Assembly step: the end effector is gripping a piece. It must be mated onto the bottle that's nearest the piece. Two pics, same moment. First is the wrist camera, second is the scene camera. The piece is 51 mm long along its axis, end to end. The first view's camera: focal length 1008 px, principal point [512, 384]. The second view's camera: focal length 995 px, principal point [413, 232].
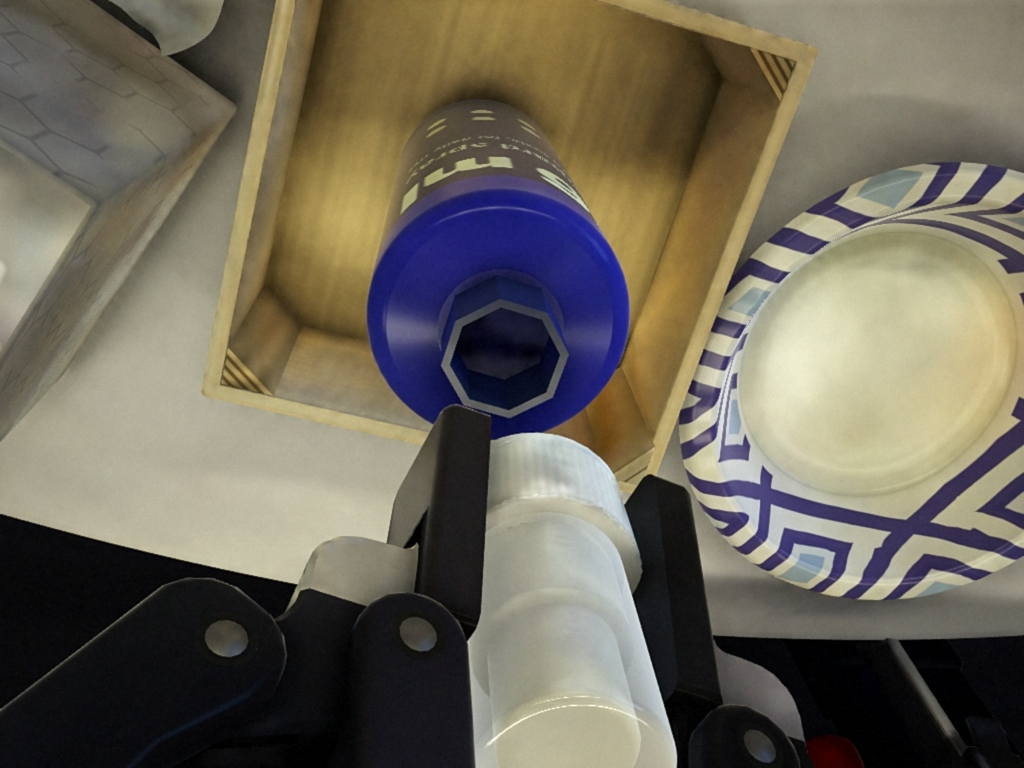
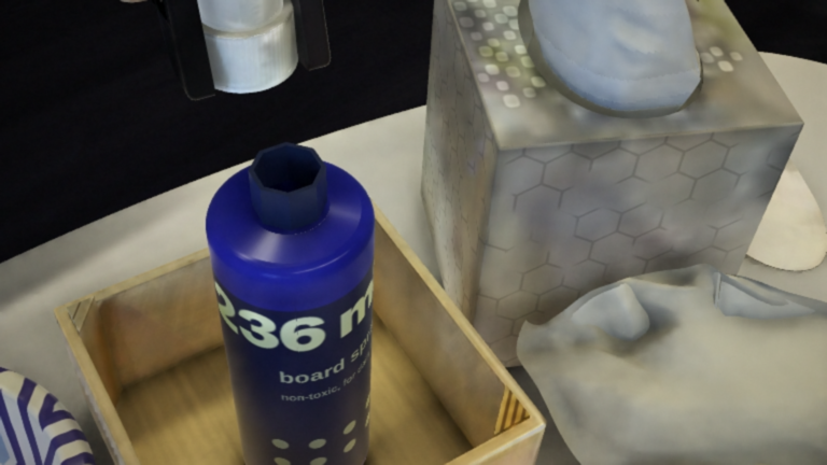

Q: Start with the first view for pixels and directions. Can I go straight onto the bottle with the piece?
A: Not yet. Shift the piece 12 mm toward the viewer. Then slide it straight on.
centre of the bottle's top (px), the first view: [504, 360]
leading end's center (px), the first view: [529, 516]
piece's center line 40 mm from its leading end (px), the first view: [560, 704]
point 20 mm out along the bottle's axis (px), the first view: [511, 407]
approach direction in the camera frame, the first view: [-0.06, -0.39, 0.92]
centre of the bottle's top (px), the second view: [287, 168]
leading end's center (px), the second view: [246, 59]
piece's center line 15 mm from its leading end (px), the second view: [240, 12]
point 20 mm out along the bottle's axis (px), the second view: [284, 115]
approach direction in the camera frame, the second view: [-0.05, 0.67, 0.74]
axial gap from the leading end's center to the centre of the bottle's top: 33 mm
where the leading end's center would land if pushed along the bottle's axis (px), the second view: [255, 151]
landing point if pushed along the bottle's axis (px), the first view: [515, 421]
